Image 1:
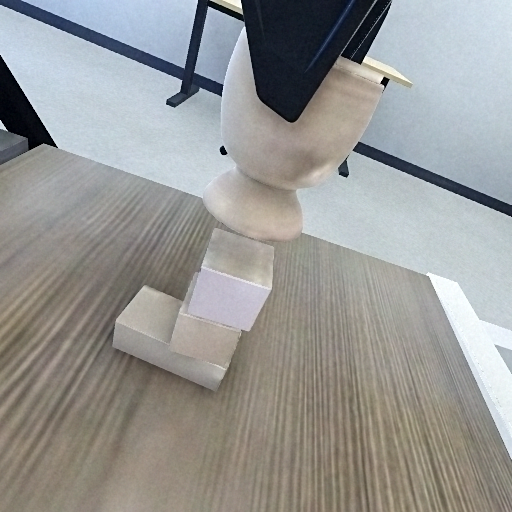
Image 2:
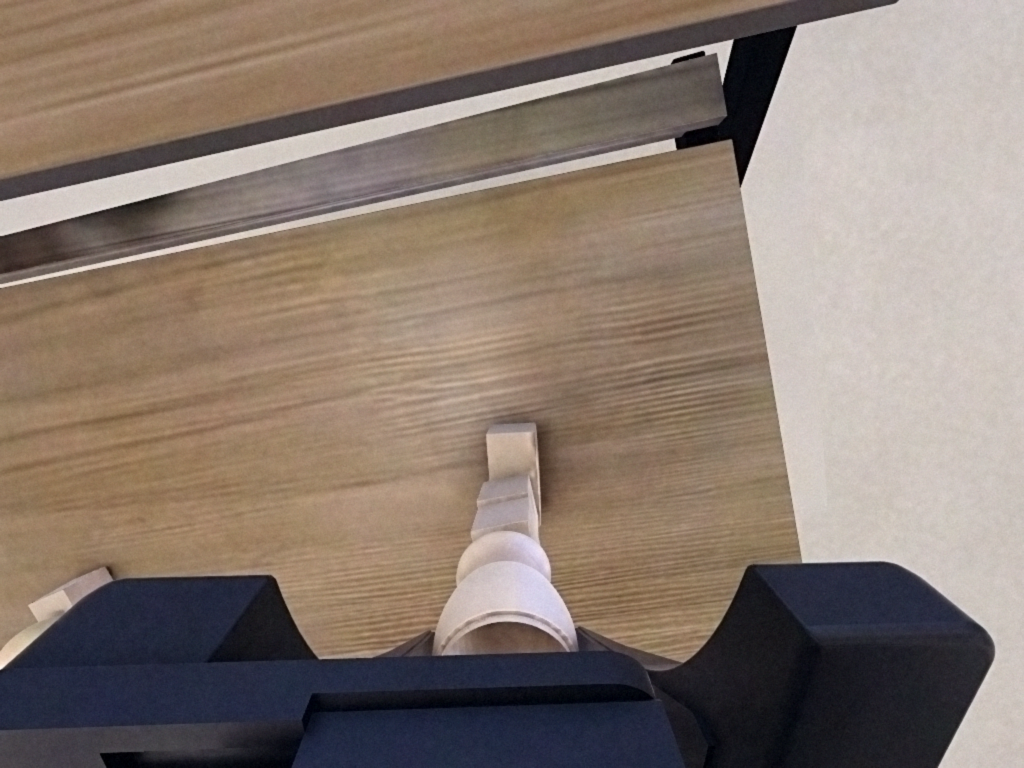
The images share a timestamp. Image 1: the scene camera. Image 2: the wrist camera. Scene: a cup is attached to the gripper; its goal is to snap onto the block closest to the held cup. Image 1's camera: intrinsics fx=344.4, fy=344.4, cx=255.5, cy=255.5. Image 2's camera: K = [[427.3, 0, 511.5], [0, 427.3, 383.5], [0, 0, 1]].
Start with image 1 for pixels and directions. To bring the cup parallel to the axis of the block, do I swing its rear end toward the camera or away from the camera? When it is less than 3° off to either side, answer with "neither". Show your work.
Leading end at (252, 212)
30 mm back along its center line: (281, 138)
If it were straight, that would be at (281, 140)
The difference has a component of 2.3 px away from the camera
At about 0.91 px/mm, that's 2.3 / 0.91 = 2.5 mm
Its rear end leans asin(2.5 / 30) = 5° that way, so its leading end points toward the camera
=> Toward
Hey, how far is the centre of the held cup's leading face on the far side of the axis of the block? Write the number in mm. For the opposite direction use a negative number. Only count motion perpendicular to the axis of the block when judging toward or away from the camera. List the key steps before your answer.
Image 1: leading end at (252, 212), block at (242, 255)
Image 2: leading end at (503, 574), block at (505, 555)
Let g be the gap along the axis, d the offset away from image 1's camera, and s the offset to the right in image 1
s ≈ -2.5 mm
In image 1 it looks 17.2 mm out along the axis: 0.8 g + 0.6 d + 0.01 s = 17.2
In image 2 it looks 0.4 mm across the axis (right is positive): 0.97 d + 0.23 s = 0.4
Solving: g = 20.8 mm, d = 1.0 mm
=> 1.0
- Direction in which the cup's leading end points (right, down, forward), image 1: [-0.34, 0.79, 0.52]
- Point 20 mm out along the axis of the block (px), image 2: (502, 579)
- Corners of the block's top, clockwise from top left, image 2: (468, 532), (527, 520), (541, 577), (483, 588)
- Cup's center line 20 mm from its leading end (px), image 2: (504, 603)
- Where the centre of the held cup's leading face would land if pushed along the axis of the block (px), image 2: (506, 549)
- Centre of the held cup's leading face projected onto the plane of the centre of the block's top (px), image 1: (237, 251)
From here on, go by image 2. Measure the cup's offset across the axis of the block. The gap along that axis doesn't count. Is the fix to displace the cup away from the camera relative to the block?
Yes
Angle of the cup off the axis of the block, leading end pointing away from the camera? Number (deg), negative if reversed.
2
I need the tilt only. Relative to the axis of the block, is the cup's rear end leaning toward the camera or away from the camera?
Toward
